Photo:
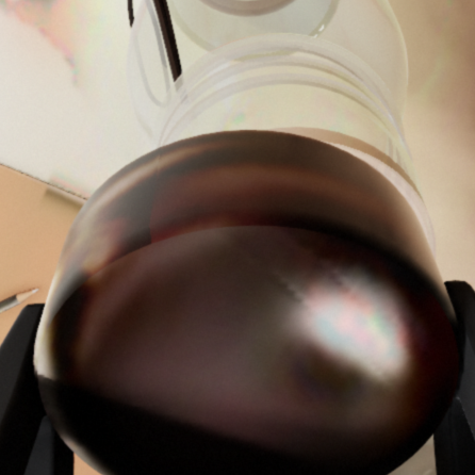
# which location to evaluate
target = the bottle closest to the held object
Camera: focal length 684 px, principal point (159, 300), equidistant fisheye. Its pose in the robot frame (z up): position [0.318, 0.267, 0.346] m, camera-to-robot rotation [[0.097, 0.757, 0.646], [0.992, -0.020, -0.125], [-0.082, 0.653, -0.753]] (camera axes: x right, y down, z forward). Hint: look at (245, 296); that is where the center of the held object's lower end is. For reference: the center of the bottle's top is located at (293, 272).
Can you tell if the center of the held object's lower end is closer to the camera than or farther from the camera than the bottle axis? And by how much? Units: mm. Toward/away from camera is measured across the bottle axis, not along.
closer, 4.1 mm
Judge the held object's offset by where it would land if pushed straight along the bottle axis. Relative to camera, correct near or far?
Far
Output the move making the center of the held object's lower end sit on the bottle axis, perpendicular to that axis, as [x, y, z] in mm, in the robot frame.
[3.6, 7.7, 0.0]
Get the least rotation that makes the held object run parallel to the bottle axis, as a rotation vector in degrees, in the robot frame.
[1, 0, 0]
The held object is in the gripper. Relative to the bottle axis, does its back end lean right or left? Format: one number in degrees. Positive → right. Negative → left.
1
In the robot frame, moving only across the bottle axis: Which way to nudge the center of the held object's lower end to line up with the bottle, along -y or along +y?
+y
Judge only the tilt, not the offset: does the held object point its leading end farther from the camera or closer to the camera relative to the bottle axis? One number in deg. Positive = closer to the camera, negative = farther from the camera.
0
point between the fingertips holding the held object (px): (246, 311)
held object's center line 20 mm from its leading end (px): (249, 402)
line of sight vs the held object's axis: 40°
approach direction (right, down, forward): [0.08, -0.65, 0.75]
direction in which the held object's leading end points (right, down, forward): [0.07, -0.65, 0.75]
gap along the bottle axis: 9.7 mm
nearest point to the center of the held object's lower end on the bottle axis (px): (298, 313)
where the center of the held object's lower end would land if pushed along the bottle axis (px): (244, 255)
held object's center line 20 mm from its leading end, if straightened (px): (247, 402)
